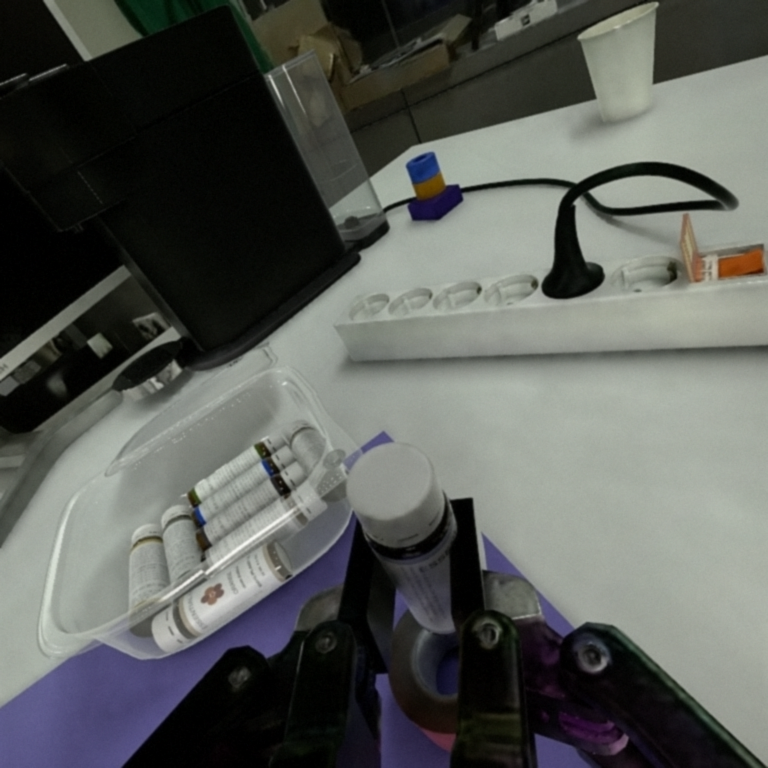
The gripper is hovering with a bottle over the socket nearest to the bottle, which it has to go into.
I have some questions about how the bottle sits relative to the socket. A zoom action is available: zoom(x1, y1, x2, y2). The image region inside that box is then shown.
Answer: zoom(210, 368, 610, 768)
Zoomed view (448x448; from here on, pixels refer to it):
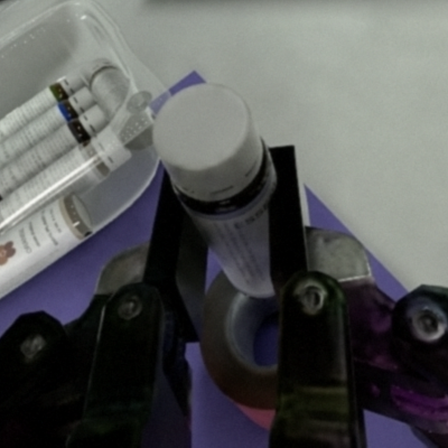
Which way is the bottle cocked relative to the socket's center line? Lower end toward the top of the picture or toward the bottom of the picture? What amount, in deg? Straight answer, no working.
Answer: up, 7 deg
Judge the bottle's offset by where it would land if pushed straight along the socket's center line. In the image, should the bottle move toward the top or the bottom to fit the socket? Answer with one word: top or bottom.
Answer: bottom
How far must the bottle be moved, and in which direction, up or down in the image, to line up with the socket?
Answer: 2 mm down
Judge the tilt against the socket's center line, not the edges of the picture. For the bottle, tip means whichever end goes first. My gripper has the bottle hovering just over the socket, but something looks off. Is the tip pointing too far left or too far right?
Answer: Too far left.
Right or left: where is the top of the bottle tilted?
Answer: right
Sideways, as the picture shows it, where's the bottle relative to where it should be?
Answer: Too far right
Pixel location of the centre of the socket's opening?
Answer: (266, 321)
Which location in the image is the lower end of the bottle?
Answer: (263, 260)
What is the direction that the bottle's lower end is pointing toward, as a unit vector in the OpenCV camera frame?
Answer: [0.26, 0.68, 0.68]
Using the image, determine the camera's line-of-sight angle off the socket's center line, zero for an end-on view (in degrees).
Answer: 27 deg
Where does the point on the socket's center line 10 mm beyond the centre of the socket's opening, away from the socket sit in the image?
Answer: (257, 308)
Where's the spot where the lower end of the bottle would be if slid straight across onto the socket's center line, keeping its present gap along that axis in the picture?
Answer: (231, 274)
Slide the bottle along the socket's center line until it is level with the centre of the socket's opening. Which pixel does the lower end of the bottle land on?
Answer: (295, 308)
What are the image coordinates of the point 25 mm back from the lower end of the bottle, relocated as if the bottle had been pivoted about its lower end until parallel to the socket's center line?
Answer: (235, 217)
